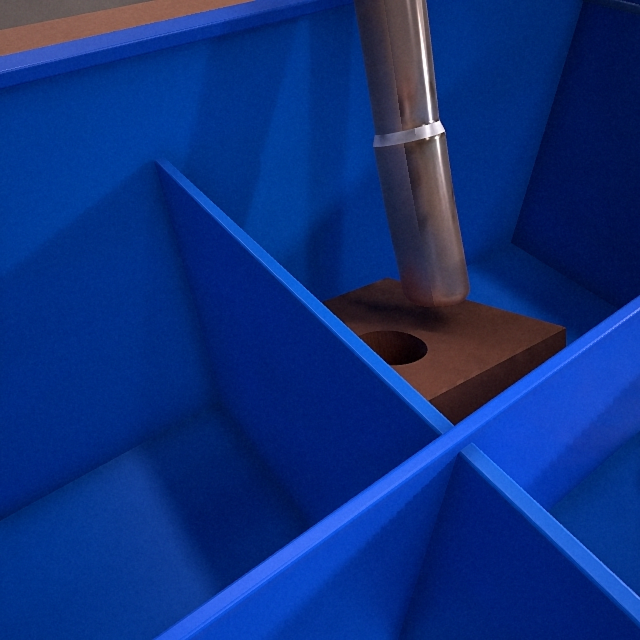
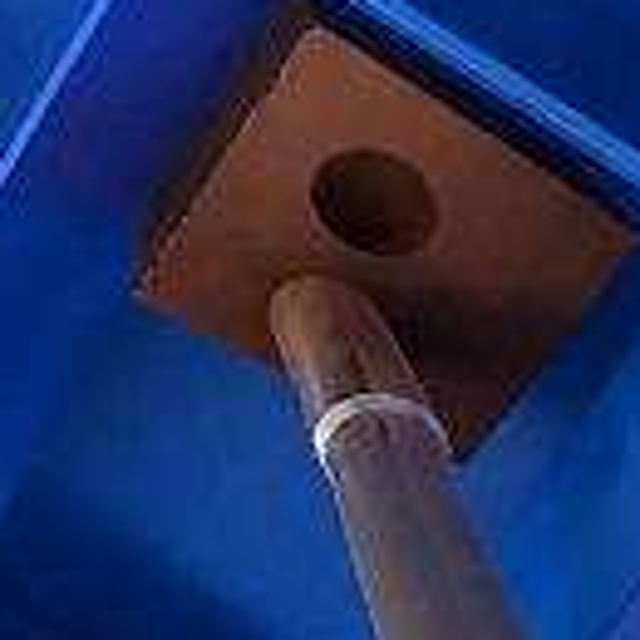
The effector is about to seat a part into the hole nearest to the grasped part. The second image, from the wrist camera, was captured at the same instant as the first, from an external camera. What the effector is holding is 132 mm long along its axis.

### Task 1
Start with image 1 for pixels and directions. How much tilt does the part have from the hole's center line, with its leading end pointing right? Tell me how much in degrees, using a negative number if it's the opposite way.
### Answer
4
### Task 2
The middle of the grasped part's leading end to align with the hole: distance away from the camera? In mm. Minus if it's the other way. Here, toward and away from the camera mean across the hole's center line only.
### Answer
-14.3
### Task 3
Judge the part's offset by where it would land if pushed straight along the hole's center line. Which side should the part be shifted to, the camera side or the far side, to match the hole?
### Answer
The camera side, 14.3 mm.
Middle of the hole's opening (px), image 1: (387, 346)
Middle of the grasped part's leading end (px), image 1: (436, 297)
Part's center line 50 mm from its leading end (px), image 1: (406, 113)
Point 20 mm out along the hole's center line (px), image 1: (377, 277)
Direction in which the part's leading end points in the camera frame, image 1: [0.23, 0.90, 0.37]
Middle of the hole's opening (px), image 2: (376, 203)
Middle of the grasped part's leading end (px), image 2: (325, 317)
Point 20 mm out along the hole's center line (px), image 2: (395, 248)
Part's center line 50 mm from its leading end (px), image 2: (385, 467)
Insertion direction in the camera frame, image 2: [-0.18, -0.40, 0.90]
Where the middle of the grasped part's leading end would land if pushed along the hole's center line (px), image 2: (320, 299)
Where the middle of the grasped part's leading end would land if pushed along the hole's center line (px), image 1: (438, 320)
